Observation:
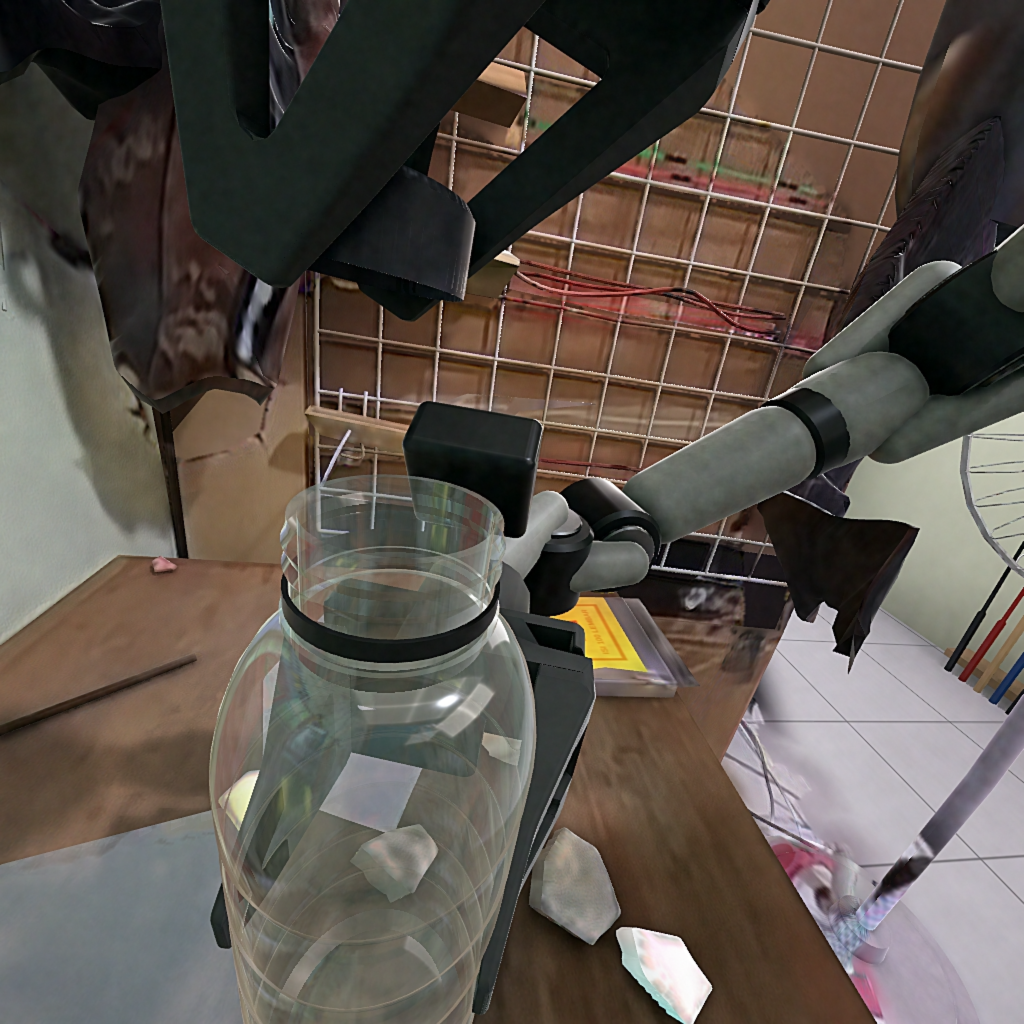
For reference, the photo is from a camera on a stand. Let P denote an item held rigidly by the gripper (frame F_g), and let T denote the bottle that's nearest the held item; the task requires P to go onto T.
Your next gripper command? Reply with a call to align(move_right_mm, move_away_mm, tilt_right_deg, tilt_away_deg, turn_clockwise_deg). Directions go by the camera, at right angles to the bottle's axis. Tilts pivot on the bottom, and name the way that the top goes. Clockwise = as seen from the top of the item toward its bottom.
align(9.4, -19.1, -4, -2, 0)
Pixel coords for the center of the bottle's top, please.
(401, 510)
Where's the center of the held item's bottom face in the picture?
(354, 275)
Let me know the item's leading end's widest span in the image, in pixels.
245 px
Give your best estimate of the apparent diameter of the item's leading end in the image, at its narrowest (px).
17 px
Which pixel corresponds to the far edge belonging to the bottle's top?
(398, 474)
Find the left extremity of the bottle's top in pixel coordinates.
(285, 505)
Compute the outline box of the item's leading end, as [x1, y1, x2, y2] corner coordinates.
[226, 240, 463, 302]
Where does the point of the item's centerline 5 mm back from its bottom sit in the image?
(357, 243)
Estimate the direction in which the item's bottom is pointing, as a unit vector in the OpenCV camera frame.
[-0.20, 0.92, 0.32]
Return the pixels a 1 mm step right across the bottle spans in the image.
5.9
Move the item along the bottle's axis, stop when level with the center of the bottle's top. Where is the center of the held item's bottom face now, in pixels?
(350, 470)
